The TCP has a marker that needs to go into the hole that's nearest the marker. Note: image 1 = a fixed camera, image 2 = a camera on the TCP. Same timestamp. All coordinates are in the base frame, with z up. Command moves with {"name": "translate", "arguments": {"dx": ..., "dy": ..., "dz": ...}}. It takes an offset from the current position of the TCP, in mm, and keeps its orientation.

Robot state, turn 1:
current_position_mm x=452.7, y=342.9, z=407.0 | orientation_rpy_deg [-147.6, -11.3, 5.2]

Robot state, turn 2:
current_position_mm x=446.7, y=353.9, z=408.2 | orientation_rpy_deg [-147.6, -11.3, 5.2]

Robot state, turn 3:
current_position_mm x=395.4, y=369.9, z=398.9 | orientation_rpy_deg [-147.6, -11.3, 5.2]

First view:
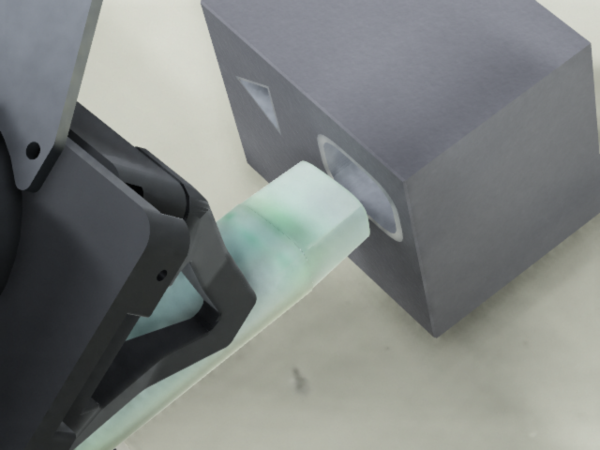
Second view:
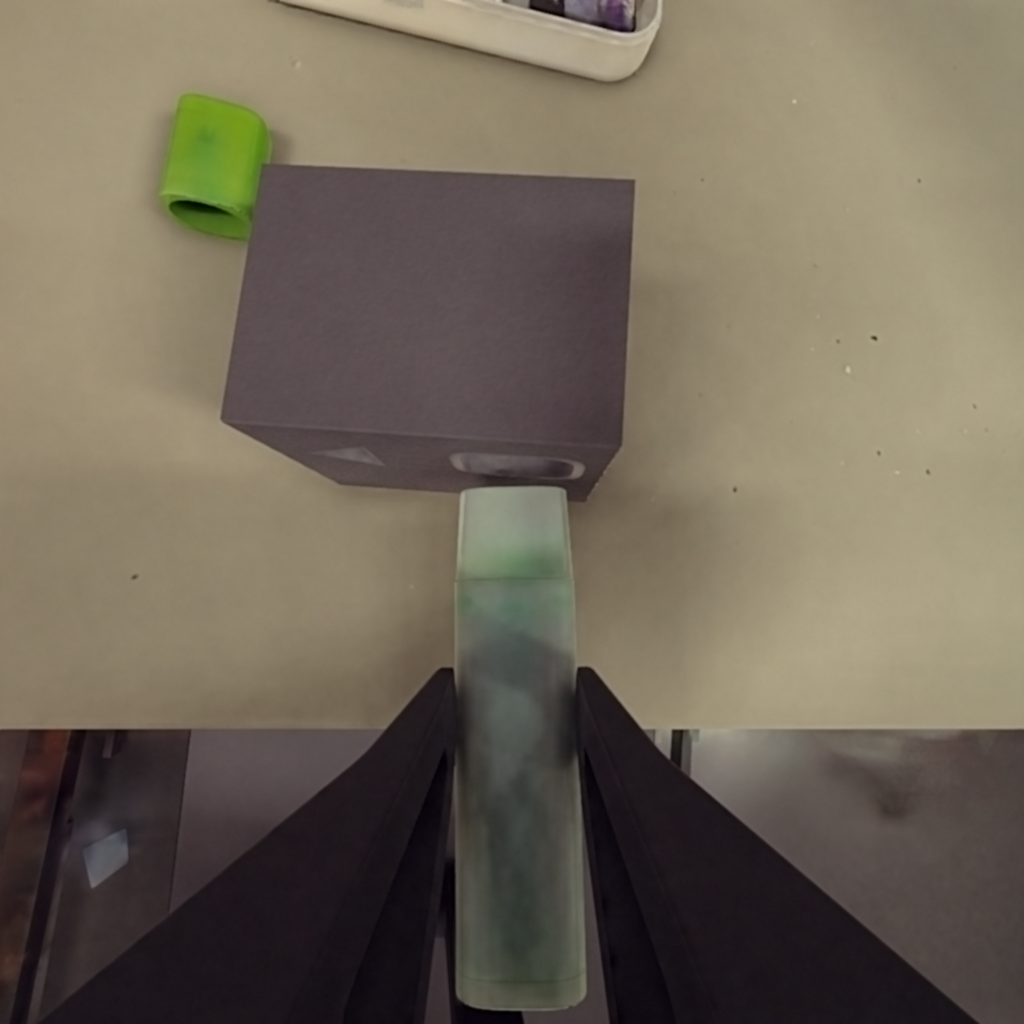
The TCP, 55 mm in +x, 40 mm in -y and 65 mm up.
{"name": "translate", "arguments": {"dx": 55.0, "dy": -40.0, "dz": 65.0}}
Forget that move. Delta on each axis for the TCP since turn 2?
x=-51.3, y=16.0, z=-9.3
